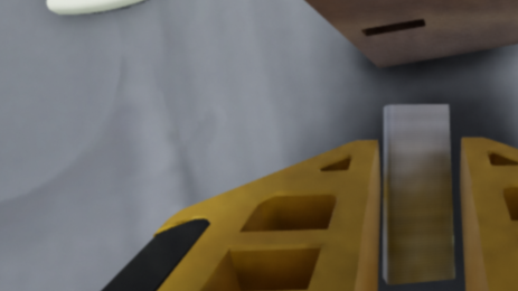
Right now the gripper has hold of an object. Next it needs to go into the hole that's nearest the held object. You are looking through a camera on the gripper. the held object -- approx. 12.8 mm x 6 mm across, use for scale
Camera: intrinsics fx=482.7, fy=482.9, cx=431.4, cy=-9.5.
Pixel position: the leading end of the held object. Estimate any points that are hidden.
(416, 105)

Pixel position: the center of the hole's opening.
(394, 27)

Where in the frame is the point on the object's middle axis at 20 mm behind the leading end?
(418, 210)

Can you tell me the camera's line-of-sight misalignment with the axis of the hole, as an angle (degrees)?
76°

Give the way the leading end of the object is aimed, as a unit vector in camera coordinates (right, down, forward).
[-0.03, -0.95, 0.30]

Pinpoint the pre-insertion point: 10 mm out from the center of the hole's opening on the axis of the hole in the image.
(400, 73)

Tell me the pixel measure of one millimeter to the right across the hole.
4.6

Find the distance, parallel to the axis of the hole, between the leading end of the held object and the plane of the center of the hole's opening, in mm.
17.1 mm

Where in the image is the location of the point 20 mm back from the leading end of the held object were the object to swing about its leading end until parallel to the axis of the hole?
(432, 209)

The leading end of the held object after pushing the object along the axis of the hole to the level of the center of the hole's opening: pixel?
(404, 26)

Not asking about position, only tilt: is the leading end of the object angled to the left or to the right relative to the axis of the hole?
right

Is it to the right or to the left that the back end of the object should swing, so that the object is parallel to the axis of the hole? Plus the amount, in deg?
right, 8°

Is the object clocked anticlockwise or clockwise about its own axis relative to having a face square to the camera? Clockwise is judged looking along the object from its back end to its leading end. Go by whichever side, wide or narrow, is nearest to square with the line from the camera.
clockwise

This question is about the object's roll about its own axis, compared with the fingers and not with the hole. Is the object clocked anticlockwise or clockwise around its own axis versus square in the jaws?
clockwise

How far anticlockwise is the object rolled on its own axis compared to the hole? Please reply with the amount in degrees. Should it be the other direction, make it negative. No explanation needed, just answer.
-17

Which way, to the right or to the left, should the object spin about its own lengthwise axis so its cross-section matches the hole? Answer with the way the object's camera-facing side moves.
left

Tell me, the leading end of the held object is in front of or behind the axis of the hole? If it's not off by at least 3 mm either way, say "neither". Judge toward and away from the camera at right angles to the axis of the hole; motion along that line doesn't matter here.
neither

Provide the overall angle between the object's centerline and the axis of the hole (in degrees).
8°
